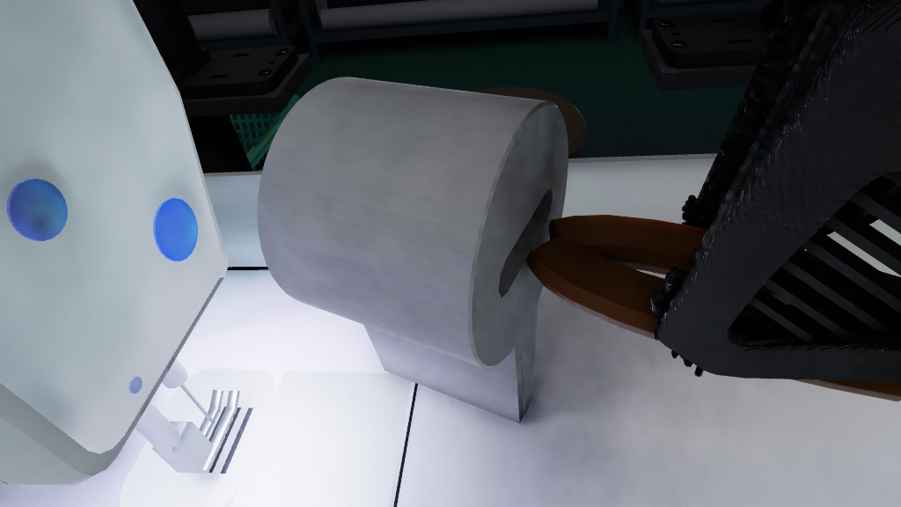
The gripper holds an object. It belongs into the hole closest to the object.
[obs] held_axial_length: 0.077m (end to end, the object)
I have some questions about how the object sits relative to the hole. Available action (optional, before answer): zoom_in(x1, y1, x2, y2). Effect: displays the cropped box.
zoom_in(480, 130, 700, 350)
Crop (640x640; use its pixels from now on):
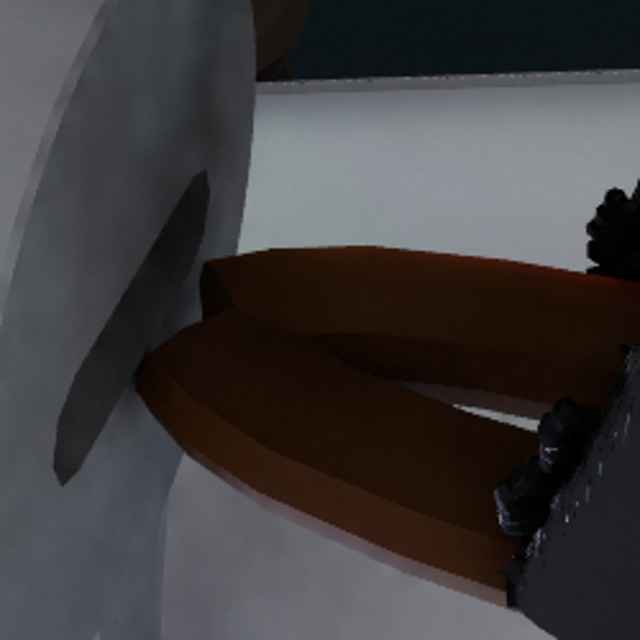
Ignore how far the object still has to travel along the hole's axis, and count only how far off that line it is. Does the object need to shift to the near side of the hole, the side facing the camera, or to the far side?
near
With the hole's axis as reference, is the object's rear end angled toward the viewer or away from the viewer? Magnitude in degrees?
1° toward
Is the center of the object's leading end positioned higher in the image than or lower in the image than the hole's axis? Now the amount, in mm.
0.7 mm lower
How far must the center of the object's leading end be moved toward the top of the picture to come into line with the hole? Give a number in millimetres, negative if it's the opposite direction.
+0.7
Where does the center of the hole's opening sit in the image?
[138, 317]
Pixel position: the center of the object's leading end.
[168, 333]
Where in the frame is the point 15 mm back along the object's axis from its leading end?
[331, 374]
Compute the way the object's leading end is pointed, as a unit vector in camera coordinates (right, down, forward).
[-0.88, -0.25, 0.42]
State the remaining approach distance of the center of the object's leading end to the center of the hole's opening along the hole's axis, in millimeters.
0.5 mm
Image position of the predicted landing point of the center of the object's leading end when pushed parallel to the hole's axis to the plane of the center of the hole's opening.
[162, 331]
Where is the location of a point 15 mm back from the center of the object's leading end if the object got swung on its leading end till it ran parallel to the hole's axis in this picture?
[333, 372]
